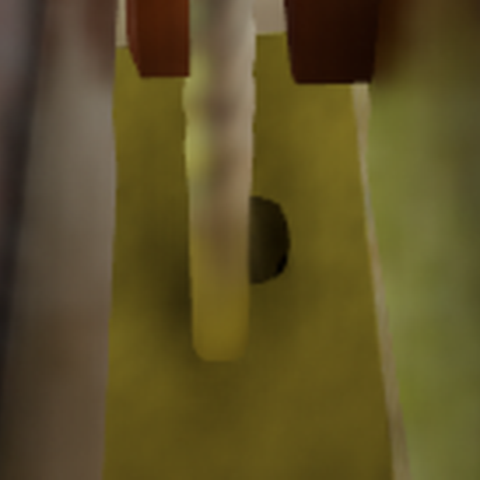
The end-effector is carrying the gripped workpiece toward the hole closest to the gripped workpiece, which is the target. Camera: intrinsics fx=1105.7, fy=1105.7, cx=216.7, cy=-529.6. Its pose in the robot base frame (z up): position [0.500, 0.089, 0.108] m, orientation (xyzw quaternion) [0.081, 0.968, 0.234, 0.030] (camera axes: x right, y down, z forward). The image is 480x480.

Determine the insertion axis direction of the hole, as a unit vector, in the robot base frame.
[-0.03, 0.94, -0.35]
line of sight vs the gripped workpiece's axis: 27 degrees

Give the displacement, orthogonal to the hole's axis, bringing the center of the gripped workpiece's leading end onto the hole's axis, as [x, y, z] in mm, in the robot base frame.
[-3.1, -2.7, -7.0]
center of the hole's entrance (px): (254, 239)

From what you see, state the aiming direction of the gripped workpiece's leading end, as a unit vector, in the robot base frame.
[0.17, 0.99, 0.04]
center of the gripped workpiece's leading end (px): (220, 333)

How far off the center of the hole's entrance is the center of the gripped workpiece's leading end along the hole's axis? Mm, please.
Can't tell exactly when looking along the axis: probably 1 to 15 mm. A look from the side would help.

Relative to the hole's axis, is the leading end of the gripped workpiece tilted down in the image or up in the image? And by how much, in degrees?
down, 23 degrees

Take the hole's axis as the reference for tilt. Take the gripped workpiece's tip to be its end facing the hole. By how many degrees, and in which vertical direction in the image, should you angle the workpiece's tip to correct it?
23° up
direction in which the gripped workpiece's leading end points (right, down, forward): [0.00, 0.91, 0.42]

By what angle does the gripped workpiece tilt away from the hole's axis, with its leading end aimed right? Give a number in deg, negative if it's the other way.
-10

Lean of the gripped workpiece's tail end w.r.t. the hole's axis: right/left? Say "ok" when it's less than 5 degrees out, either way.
right
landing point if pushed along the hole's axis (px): (227, 336)

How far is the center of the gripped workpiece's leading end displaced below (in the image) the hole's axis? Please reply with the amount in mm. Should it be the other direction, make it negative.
+7.6

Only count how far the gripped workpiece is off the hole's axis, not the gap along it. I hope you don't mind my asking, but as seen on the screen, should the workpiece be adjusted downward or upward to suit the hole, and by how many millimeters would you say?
Upward, 7.6 mm
